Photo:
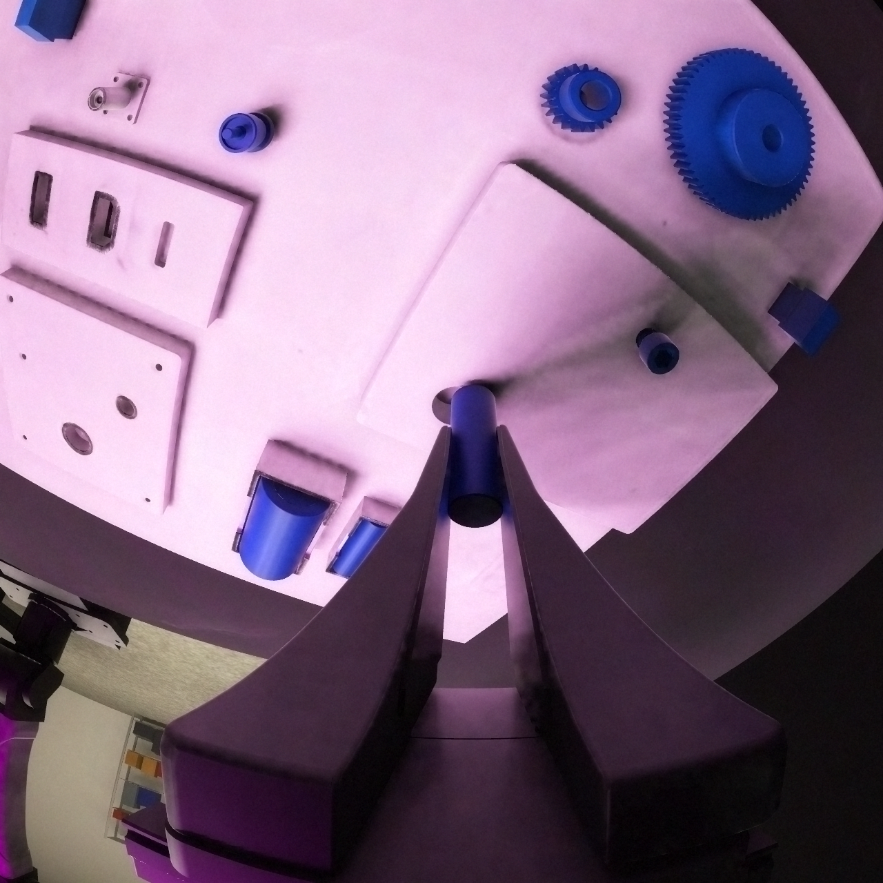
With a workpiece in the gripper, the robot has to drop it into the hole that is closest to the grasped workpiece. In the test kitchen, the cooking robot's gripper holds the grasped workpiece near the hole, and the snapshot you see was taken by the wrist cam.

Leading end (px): (473, 401)
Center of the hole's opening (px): (455, 406)
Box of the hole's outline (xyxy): [432, 386, 478, 425]
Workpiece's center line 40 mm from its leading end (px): (475, 487)
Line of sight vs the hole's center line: 35°
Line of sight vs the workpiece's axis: 39°
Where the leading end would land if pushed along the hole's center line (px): (472, 397)
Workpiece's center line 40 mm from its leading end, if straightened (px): (482, 479)

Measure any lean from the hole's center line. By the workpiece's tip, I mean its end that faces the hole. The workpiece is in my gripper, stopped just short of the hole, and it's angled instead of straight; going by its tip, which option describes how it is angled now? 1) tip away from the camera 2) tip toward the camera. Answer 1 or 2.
2

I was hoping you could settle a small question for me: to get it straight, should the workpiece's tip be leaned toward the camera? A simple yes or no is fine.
No

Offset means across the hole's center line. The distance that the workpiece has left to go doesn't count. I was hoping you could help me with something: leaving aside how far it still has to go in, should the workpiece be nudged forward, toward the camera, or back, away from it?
back

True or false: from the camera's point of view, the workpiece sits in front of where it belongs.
True

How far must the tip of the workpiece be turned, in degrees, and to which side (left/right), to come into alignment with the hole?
3 degrees, left
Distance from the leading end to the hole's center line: 7.4 mm
